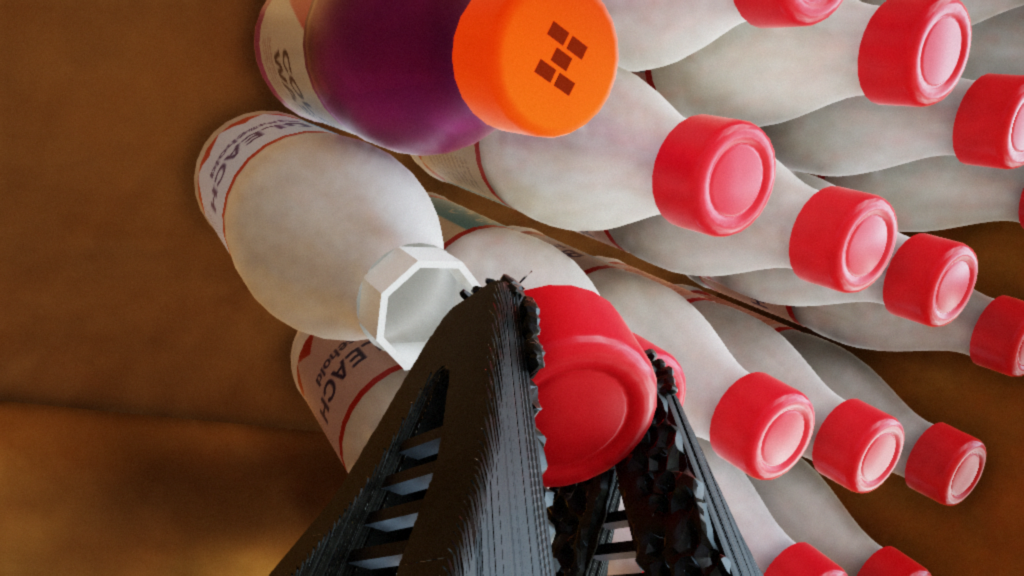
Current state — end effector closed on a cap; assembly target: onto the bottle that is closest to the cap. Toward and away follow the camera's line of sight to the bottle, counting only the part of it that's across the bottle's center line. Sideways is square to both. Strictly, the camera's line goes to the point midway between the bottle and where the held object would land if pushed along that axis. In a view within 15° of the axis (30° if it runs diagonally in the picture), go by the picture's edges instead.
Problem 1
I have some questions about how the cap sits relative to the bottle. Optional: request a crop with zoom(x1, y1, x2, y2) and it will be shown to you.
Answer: zoom(320, 120, 680, 480)
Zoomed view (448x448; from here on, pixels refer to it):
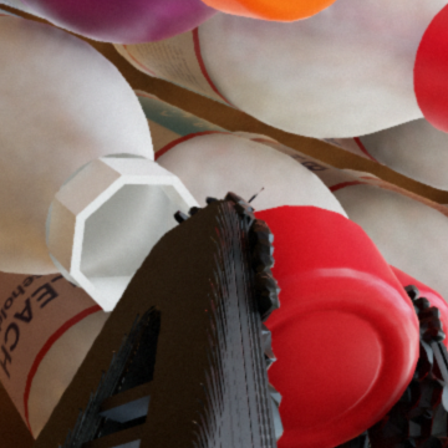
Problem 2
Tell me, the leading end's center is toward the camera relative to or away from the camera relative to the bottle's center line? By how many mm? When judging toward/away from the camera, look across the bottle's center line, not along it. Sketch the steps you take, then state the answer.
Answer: Leading end at (278, 302), bottle at (141, 243)
Gap along the axis ≈ 31.1 mm
Pushed straight on, it lands at (176, 228)
Its miss has a component of 18.4 px away from the camera
Scale that way ≈ 5.36 px/mm
Offset = 18.4 / 5.36 = 3.4 mm
Answer: Away, 3.4 mm
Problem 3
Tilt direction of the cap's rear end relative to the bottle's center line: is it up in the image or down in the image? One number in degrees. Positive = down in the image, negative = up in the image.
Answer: 18
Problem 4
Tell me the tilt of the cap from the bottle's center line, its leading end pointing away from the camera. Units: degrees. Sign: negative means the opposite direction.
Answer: 4
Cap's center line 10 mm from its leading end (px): (301, 350)
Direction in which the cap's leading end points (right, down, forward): [-0.24, -0.49, 0.84]
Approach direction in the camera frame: [-0.49, -0.29, 0.82]
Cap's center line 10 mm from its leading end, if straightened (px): (322, 333)
